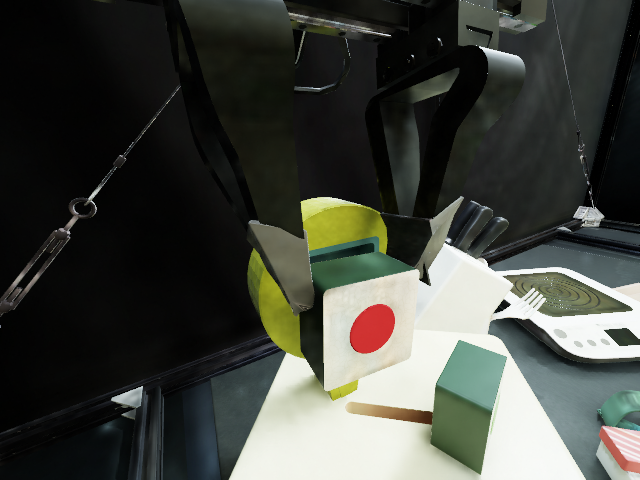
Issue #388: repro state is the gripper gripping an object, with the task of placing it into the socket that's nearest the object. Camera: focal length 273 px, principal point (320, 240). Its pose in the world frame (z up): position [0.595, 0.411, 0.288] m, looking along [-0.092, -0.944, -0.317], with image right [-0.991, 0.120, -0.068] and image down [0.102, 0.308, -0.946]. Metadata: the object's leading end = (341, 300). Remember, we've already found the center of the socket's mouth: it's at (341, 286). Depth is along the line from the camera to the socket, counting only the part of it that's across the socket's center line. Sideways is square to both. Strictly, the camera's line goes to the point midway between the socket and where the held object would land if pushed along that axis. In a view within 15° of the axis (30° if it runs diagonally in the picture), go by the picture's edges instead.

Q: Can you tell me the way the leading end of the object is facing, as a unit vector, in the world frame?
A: [0.32, -0.95, -0.01]
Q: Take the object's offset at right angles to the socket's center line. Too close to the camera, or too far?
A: Too close.
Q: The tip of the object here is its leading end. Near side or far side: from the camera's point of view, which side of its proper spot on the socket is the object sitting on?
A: Near side
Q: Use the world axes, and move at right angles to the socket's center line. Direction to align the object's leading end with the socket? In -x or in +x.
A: -x
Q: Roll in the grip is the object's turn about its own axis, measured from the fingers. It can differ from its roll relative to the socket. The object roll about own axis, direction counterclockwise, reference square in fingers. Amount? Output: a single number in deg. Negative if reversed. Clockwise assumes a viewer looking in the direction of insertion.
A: -2
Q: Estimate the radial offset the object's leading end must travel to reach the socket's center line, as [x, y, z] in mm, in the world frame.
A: [-11.6, -3.9, -7.3]
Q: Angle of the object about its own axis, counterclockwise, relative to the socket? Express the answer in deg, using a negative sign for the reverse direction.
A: -3
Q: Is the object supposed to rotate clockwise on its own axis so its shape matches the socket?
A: no
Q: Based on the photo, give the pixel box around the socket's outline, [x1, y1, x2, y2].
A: [302, 242, 374, 332]
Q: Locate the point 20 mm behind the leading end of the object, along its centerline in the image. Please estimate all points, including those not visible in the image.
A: (370, 327)
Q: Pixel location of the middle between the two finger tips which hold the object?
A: (356, 304)
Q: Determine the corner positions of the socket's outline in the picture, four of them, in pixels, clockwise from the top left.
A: (302, 258), (374, 242), (374, 310), (308, 332)
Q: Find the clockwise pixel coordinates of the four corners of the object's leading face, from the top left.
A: (296, 265), (381, 250), (376, 328), (300, 353)
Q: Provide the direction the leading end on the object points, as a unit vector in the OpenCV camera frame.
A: [-0.43, -0.25, 0.87]
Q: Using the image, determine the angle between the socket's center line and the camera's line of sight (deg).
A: 40°
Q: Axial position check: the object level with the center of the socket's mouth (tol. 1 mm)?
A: no
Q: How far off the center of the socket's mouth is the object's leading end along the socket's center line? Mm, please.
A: 22 mm
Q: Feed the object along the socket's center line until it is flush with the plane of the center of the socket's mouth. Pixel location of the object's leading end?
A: (318, 279)
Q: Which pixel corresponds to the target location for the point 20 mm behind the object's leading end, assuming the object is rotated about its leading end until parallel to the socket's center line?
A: (371, 327)
